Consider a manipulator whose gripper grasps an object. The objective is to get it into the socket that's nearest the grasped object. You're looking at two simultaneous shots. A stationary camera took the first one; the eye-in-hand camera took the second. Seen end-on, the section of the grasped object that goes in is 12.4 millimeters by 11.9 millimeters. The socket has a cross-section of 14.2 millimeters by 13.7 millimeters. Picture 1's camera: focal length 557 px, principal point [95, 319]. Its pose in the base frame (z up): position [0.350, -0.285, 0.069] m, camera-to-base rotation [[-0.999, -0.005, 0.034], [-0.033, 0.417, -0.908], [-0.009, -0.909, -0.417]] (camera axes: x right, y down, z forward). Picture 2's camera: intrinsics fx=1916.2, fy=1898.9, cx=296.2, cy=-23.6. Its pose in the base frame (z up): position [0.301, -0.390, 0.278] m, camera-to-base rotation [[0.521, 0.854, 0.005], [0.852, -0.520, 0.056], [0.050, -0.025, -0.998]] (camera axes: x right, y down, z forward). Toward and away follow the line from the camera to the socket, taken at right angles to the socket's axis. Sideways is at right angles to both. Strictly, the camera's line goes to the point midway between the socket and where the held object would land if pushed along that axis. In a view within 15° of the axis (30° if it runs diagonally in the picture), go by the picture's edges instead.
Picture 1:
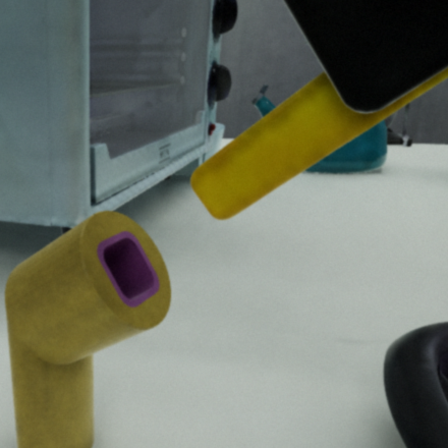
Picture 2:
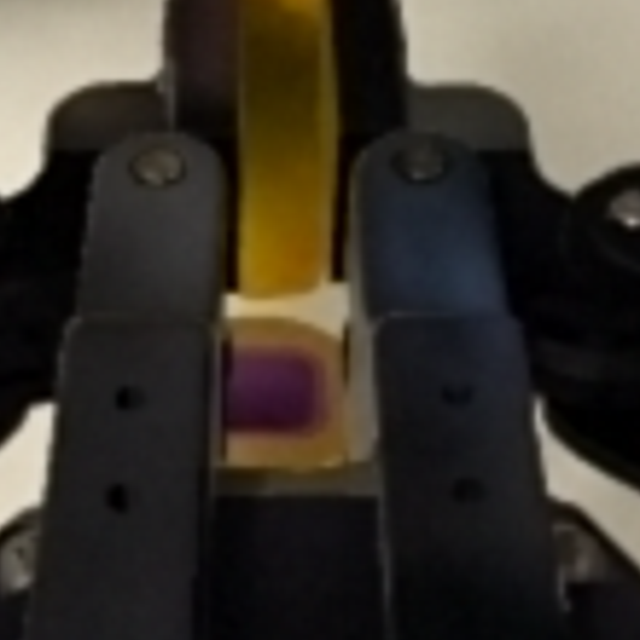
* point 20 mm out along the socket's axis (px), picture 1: [197, 230]
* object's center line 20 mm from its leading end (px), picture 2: [275, 153]
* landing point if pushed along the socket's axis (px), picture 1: [118, 249]
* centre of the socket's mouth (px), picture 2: [261, 392]
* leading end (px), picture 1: [207, 196]

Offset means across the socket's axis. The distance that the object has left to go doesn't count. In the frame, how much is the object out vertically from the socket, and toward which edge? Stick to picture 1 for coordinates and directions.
5.1 mm, toward the top edge
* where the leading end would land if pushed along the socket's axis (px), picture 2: [265, 421]
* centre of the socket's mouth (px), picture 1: [129, 268]

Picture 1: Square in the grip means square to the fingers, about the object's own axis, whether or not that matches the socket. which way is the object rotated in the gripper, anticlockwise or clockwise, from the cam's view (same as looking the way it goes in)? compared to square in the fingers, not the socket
anticlockwise

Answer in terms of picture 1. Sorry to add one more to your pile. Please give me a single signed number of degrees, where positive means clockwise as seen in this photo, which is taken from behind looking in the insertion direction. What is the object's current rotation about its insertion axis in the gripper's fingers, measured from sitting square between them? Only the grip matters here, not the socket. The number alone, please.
-9
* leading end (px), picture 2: [272, 273]

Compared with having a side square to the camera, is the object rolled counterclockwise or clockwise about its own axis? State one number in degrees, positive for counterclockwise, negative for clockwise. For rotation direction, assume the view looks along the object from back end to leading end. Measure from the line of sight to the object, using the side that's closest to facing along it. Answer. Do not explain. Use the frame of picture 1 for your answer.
4
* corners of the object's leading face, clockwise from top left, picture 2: [221, 246], [308, 236], [324, 300], [235, 311]
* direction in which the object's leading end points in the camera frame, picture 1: [-0.65, 0.40, 0.65]
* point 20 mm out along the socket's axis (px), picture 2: [266, 279]

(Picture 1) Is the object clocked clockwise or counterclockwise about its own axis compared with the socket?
counterclockwise

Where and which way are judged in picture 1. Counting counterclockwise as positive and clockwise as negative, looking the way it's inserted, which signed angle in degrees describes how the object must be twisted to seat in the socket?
-7°

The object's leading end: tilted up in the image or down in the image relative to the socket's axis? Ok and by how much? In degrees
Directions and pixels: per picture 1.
4° down

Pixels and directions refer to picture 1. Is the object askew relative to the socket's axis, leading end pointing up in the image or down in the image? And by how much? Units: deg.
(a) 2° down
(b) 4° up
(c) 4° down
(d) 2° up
c

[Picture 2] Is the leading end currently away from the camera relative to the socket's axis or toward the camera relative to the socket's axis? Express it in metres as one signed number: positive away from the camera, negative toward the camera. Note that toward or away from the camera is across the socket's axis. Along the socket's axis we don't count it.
-0.0051
